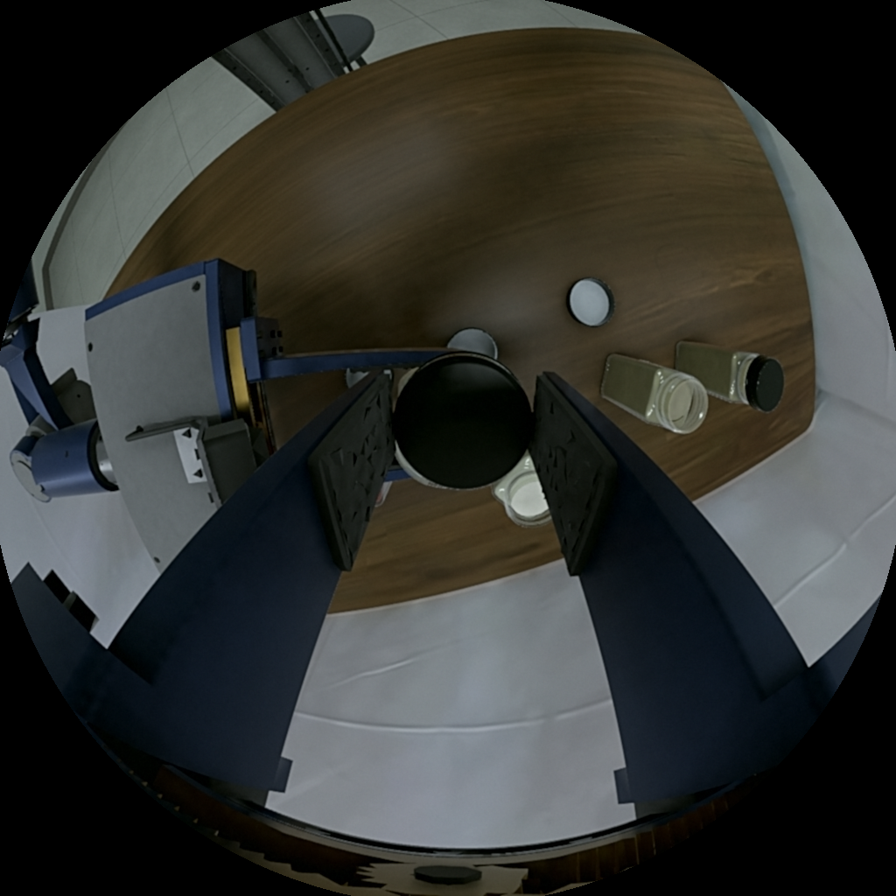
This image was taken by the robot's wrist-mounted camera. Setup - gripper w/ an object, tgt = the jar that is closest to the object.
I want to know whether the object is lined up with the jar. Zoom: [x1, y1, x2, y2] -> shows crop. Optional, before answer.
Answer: [380, 270, 640, 530]
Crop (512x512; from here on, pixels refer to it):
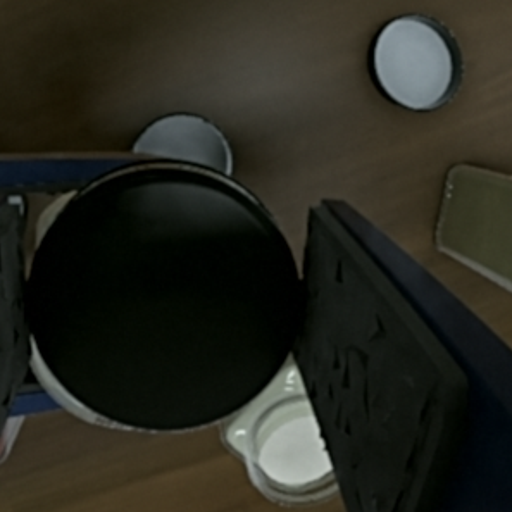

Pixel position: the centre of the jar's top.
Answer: (127, 339)

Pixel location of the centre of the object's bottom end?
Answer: (164, 287)

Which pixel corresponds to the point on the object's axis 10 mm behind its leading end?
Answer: (163, 305)

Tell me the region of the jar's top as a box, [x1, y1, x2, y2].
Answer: [25, 235, 232, 431]

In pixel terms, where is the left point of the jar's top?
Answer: (23, 327)

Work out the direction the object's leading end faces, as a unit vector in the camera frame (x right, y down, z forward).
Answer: [0.06, -0.35, 0.94]

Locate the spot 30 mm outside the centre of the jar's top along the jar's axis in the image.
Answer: (112, 421)

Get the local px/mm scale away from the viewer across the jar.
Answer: 5.5

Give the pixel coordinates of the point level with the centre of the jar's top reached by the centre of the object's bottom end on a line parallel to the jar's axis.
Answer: (164, 282)

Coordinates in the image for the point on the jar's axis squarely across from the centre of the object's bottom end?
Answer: (126, 345)

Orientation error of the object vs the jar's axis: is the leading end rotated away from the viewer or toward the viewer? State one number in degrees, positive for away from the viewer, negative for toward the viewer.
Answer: 1

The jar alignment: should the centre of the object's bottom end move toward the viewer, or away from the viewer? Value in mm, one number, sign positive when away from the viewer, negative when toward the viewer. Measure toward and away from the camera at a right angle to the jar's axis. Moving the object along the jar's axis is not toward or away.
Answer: 10.6
